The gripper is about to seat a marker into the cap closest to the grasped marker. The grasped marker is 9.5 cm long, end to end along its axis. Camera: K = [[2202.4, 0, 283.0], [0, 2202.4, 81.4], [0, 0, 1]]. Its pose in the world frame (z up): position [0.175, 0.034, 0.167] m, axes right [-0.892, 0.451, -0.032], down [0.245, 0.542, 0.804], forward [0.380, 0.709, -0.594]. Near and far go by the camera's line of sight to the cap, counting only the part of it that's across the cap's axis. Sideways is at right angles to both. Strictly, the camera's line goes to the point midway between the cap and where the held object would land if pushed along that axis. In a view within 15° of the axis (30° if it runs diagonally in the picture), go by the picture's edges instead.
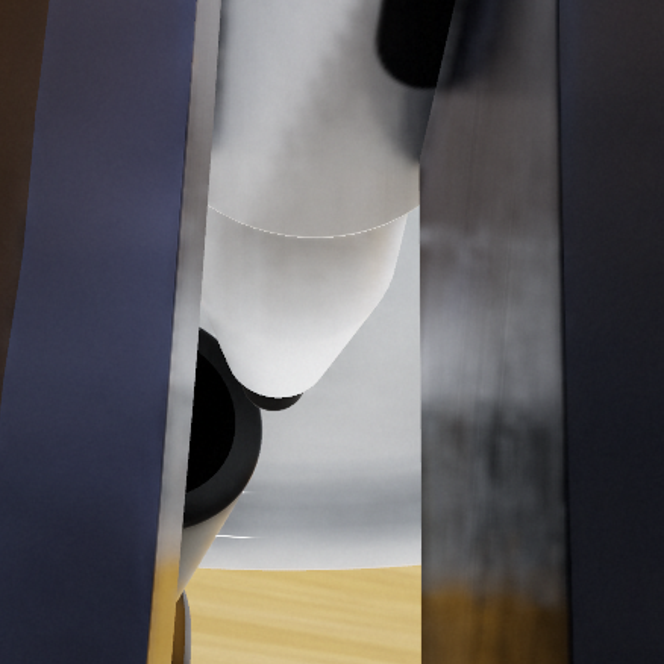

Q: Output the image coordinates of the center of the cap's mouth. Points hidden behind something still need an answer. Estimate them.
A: (144, 412)
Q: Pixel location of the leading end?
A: (271, 399)
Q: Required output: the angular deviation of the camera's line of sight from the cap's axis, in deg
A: 30°
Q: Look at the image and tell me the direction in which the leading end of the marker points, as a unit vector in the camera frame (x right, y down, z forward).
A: [-0.06, 0.54, 0.84]
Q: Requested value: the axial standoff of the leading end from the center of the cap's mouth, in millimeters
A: 6 mm
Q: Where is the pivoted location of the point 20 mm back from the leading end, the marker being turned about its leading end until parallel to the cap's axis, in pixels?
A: (448, 96)
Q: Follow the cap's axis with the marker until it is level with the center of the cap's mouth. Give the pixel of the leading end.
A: (231, 467)
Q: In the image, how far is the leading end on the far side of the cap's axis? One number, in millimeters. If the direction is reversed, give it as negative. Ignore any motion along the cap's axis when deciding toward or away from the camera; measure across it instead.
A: 0
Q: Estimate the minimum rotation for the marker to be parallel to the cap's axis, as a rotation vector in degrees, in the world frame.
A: [3, -3, -12]
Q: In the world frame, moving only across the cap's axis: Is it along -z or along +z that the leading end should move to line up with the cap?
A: -z
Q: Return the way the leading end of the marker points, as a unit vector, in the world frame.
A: [0.50, 0.86, -0.06]
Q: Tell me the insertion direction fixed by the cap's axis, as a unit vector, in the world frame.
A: [0.68, 0.74, 0.01]
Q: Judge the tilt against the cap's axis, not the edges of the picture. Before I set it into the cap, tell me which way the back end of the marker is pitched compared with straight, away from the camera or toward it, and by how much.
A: Toward the camera by 8°
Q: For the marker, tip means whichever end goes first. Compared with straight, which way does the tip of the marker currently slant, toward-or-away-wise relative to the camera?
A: Away from the camera
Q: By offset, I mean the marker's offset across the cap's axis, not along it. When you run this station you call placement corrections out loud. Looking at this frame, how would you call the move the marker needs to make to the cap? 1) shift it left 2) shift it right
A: 1
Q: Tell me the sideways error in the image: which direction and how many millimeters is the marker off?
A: Right, 4 mm
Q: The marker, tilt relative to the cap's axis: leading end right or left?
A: right
